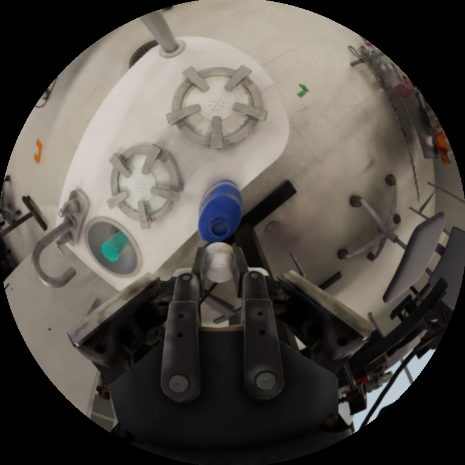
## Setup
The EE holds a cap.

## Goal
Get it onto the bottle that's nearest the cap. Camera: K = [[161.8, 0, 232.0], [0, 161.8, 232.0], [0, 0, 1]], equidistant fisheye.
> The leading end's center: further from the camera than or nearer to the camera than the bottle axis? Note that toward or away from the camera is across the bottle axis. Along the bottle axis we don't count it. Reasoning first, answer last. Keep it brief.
Leading end at [219, 253], bottle at [219, 229]
Gap along the axis ≈ 32.1 mm
Pushed straight on, it lands at [219, 234]
Its miss has a component of 5.1 px further from the camera
Scale that way ≈ 0.89 px/mm
Offset = 5.1 / 0.89 = 5.7 mm
Final answer: Further
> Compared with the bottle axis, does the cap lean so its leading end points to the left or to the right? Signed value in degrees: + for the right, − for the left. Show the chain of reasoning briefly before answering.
Leading end at [219, 253]
20 mm back along its center line: [219, 271]
If it were straight, that would be at [219, 269]
The difference has a component of 0.5 px to the right
At about 1.37 px/mm, that's 0.5 / 1.37 = 0.4 mm
Its rear end leans asin(0.4 / 20) = 1° that way, so its leading end points to the left
Final answer: -1
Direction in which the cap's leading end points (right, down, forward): [-0.07, -0.58, 0.81]
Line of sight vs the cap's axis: 43 degrees
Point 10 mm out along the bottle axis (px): [219, 234]
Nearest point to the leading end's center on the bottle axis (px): [219, 247]
